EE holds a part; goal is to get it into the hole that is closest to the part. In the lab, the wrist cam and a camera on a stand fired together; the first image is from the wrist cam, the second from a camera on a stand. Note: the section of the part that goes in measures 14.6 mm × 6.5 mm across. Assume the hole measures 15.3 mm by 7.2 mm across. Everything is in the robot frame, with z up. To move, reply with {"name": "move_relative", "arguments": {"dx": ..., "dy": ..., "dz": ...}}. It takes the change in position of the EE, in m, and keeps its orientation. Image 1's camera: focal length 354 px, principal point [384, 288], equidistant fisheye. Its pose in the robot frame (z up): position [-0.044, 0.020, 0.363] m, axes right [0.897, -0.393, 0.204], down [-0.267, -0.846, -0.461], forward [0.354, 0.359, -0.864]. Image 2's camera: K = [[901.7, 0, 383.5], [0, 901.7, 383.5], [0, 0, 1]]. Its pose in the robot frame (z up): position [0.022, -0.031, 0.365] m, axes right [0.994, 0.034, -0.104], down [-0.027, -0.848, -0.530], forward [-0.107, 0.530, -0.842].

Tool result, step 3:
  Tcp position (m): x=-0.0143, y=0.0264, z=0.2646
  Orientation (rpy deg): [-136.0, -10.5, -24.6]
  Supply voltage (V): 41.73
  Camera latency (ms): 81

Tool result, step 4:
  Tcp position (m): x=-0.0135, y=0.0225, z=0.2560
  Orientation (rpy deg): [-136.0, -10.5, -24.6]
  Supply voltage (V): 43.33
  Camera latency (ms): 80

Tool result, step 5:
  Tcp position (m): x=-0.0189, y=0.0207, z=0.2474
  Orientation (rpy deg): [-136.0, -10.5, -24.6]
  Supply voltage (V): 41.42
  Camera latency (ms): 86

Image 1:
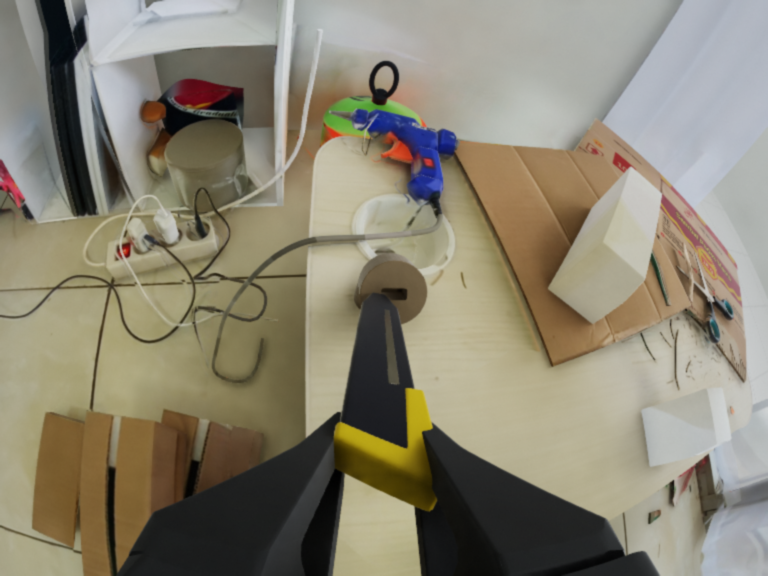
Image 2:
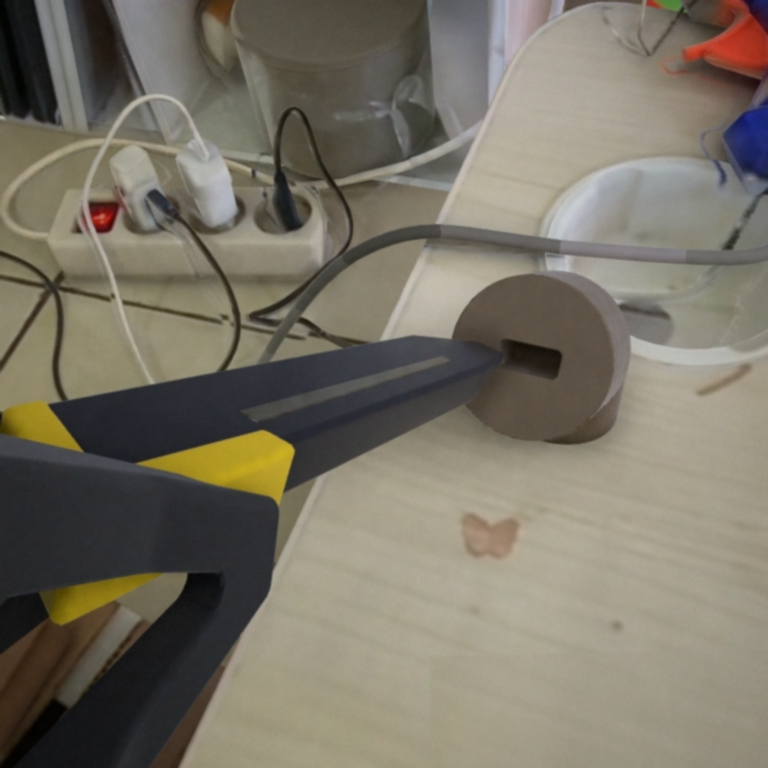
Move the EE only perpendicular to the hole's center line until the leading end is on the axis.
{"name": "move_relative", "arguments": {"dx": 0.0086, "dy": -0.0032, "dz": 0.0010}}
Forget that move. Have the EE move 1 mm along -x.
{"name": "move_relative", "arguments": {"dx": -0.0010, "dy": 0.0000, "dz": 0.0000}}
